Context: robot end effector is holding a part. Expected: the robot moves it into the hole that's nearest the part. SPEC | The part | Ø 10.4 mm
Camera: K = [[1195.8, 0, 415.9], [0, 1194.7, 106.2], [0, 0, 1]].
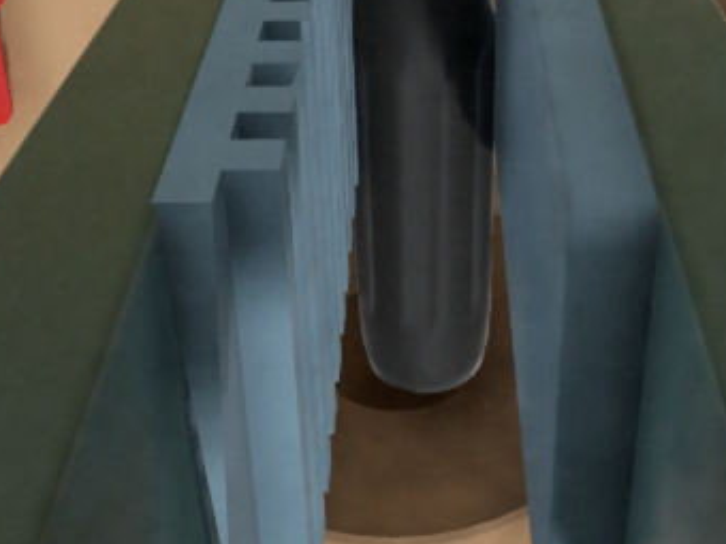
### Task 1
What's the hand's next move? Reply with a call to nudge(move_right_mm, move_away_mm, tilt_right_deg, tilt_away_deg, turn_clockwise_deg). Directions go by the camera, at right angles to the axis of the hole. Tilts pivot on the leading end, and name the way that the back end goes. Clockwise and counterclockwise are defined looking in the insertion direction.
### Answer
nudge(-2.2, 4.5, 0, -4, 0)
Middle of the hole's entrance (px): (399, 343)
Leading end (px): (425, 361)
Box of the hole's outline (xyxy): [312, 283, 485, 410]
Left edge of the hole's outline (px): (312, 346)
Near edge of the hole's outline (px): (400, 410)
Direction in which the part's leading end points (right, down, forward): [0.02, 0.85, 0.52]
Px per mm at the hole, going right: 11.7
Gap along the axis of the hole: 3 mm
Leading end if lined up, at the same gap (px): (398, 322)
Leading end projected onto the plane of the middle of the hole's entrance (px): (426, 382)
